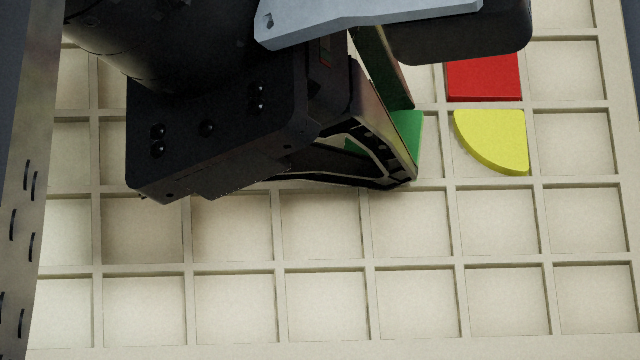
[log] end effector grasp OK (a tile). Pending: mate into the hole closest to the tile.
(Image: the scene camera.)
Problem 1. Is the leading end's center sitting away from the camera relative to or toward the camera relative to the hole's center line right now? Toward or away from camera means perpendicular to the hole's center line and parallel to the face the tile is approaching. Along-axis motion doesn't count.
toward

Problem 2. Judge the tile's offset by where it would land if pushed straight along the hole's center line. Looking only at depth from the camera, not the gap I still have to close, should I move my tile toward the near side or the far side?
Toward the far side.

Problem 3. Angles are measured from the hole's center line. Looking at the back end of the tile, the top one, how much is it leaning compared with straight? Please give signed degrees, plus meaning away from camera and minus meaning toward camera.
-3°

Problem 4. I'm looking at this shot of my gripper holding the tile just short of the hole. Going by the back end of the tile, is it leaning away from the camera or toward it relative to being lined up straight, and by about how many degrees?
Toward the camera, 3°

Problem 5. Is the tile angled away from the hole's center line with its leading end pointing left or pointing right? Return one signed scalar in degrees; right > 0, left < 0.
11

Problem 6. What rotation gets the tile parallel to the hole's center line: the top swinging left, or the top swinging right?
right

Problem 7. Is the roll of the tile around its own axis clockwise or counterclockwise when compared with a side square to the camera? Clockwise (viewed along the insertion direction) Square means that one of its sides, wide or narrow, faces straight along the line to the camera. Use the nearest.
clockwise

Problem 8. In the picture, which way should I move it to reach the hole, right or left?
right

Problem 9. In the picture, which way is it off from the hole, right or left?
left

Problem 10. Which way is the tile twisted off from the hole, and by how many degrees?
Clockwise, 11°
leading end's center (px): (383, 148)
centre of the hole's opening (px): (402, 144)
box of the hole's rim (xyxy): [360, 110, 445, 179]
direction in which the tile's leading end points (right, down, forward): [0.13, 0.48, 0.87]
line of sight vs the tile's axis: 30°
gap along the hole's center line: 5.3 mm
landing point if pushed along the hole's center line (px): (382, 155)
